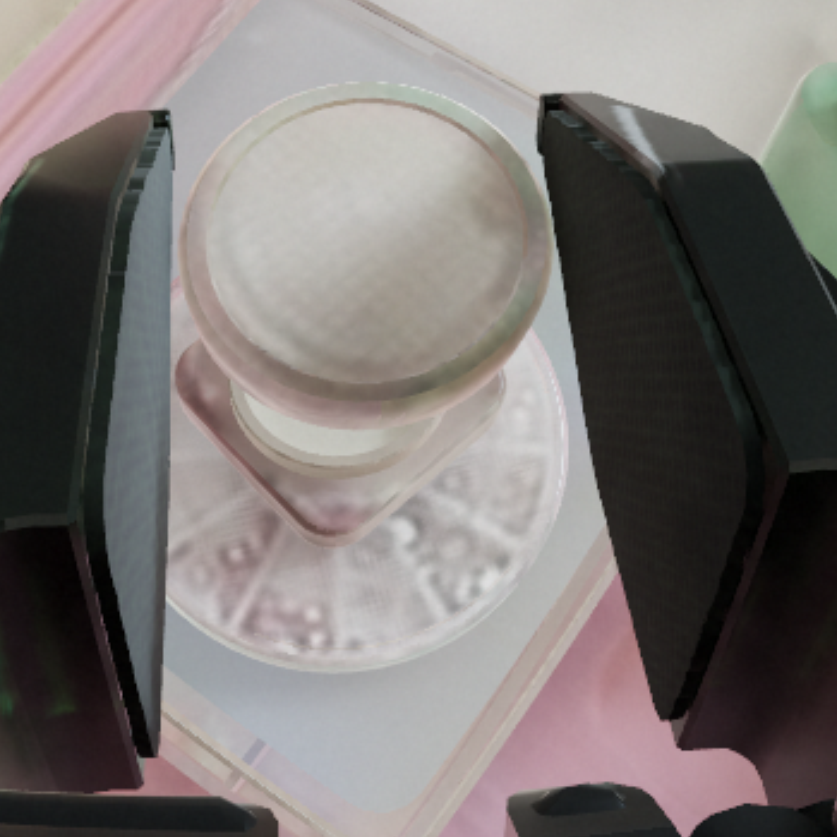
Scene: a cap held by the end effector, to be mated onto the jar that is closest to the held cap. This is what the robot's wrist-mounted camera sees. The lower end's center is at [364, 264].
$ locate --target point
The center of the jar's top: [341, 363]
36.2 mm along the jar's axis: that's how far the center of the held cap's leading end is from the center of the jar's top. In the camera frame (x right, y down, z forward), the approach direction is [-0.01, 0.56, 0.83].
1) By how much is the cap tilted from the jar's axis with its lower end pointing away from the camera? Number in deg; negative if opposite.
+5
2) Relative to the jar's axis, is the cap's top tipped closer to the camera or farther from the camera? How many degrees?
5° closer
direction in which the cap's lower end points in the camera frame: [-0.02, 0.48, 0.88]
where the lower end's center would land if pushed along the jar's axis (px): [350, 412]
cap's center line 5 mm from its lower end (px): [368, 241]
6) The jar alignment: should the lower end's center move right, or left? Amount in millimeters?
1 mm left
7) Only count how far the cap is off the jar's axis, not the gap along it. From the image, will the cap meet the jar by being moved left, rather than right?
Yes
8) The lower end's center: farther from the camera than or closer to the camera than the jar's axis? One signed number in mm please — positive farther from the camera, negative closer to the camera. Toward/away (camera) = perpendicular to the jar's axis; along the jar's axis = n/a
-6
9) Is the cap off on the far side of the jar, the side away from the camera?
No
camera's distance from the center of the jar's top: 14.4 cm
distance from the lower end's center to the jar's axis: 6 mm
